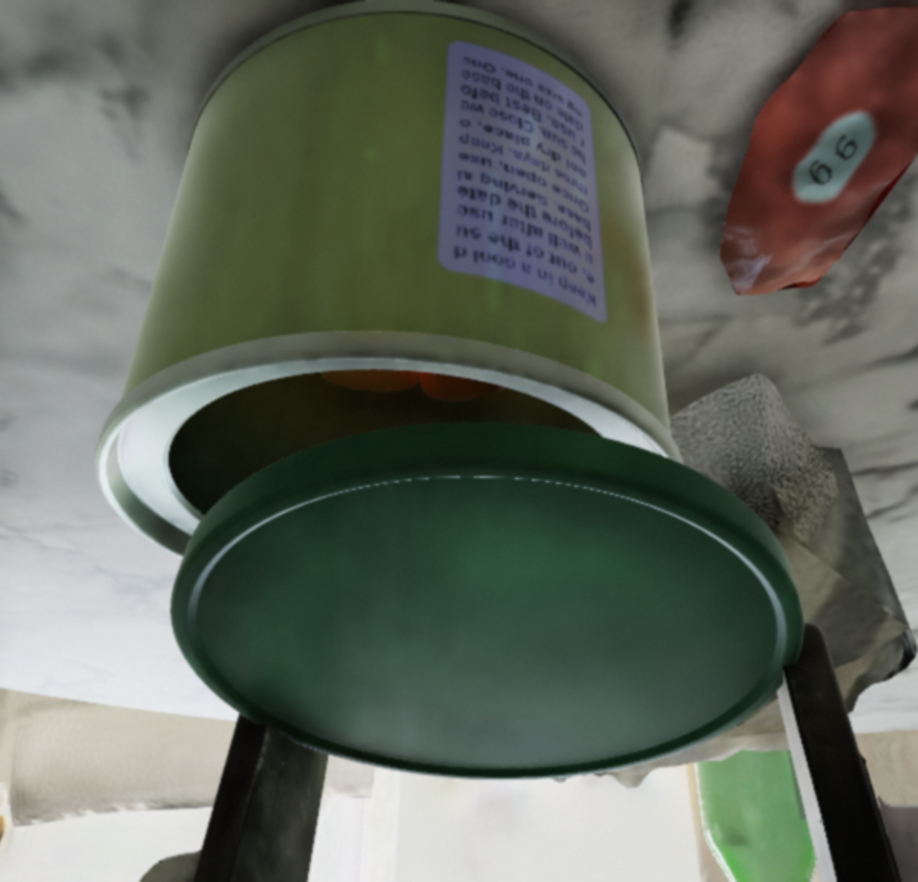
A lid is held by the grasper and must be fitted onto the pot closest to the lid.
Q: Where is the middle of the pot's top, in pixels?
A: (397, 517)

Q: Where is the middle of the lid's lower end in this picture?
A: (487, 627)

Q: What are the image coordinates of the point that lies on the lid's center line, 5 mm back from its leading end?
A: (486, 658)

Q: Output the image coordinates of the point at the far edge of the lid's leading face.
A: (471, 749)

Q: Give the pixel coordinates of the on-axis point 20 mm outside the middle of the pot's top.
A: (389, 648)

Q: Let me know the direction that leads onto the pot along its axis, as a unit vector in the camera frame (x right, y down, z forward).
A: [0.00, -0.87, 0.49]

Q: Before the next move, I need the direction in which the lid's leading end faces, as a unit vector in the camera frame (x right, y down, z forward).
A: [0.02, -0.72, 0.69]

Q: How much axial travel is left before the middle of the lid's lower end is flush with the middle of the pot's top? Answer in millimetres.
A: 15.0 mm

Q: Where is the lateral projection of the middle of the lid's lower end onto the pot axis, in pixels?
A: (391, 613)

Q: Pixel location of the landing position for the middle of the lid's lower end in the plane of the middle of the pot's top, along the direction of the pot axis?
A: (487, 535)

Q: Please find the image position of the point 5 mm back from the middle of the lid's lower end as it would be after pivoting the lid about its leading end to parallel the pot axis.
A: (487, 661)

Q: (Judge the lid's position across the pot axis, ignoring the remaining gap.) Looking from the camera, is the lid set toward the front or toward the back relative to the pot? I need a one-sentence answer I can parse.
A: It is set toward the back.

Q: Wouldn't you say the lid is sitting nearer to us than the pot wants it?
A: No

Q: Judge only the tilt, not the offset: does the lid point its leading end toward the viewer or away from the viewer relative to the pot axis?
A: Away

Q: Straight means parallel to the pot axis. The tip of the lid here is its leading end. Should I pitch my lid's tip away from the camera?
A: No.
